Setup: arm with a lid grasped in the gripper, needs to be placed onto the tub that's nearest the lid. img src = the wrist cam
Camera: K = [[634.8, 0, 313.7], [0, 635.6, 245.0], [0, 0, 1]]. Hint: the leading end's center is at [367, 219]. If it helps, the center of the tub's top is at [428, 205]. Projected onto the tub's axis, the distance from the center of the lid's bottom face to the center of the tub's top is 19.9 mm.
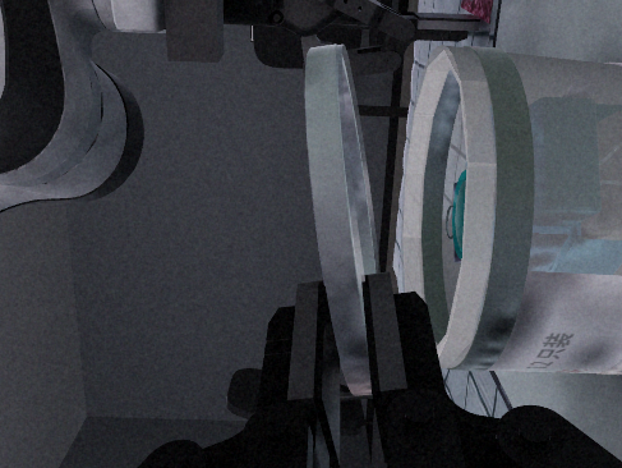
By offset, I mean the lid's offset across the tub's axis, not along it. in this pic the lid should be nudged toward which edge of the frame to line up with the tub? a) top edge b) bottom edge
a

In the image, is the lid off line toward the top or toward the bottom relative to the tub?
Toward the bottom

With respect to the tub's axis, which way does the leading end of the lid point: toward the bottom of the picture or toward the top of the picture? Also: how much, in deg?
9 degrees up

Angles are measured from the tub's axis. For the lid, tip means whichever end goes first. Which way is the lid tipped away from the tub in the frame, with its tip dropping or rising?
rising

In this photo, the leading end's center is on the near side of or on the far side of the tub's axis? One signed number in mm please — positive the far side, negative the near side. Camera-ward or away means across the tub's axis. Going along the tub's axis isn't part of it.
-10

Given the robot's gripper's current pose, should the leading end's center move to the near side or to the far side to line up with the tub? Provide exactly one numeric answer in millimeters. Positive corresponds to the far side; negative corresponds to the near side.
10

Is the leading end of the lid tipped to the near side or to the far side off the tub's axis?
near side

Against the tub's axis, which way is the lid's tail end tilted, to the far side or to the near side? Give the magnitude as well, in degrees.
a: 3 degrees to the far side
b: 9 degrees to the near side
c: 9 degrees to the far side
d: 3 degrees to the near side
c

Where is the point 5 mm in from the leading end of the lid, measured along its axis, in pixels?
[351, 221]

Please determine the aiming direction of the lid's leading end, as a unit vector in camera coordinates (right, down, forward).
[0.98, -0.12, -0.13]

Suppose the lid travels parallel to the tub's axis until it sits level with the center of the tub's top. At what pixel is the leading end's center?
[433, 221]
